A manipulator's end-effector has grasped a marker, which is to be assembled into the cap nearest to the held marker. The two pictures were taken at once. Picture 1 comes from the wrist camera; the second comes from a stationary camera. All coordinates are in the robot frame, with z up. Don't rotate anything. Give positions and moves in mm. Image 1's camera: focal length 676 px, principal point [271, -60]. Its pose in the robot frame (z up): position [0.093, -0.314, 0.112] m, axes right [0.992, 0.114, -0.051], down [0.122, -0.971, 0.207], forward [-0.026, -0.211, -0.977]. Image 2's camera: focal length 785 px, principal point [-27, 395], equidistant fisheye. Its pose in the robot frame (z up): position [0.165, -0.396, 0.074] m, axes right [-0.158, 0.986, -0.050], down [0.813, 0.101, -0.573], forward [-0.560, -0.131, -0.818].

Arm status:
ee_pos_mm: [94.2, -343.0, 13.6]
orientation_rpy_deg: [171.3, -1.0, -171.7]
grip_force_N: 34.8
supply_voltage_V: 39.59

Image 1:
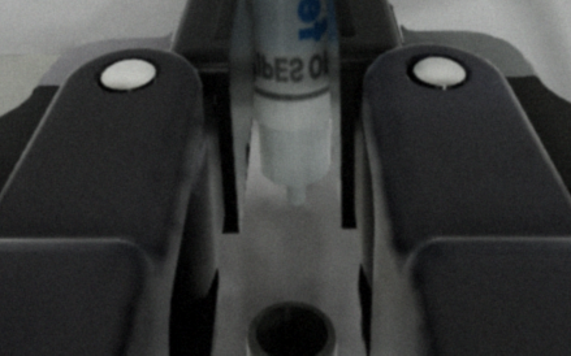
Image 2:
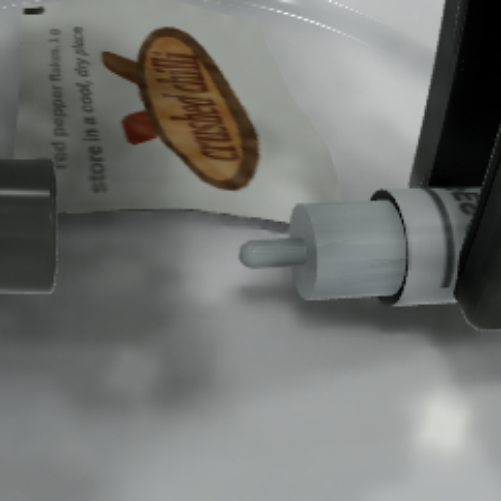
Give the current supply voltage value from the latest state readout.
39.59 V
